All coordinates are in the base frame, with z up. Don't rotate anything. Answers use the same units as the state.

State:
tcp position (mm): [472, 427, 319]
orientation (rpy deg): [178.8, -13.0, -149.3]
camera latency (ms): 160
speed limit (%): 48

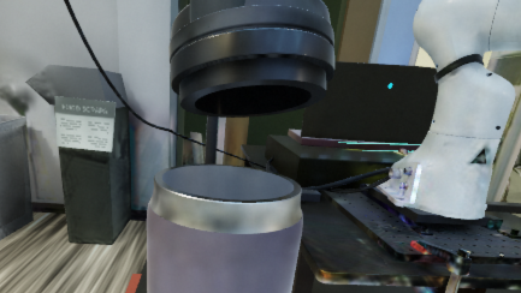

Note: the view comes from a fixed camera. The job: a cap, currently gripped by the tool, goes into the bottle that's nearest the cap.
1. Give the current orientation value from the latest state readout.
[178.8, -13.0, -149.3]
